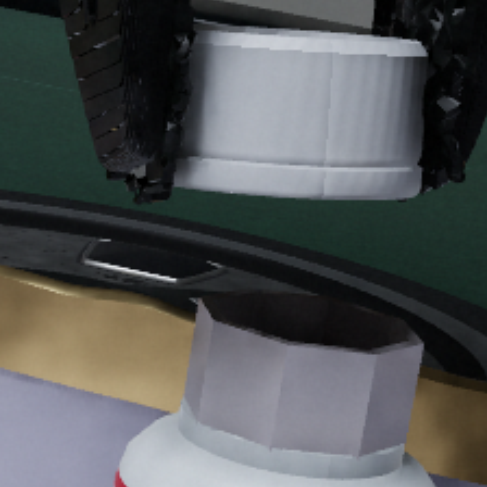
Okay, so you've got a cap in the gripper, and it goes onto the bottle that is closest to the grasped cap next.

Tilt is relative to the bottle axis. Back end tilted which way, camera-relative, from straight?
Away from the camera.
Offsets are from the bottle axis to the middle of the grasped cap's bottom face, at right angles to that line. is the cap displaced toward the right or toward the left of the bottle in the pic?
toward the left
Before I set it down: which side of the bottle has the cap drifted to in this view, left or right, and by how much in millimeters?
Left, 6.2 millimeters
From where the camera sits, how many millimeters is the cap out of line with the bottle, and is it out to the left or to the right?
6.2 mm, to the left
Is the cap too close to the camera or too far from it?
Too close
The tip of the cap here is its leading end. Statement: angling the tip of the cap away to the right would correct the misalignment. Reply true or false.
false
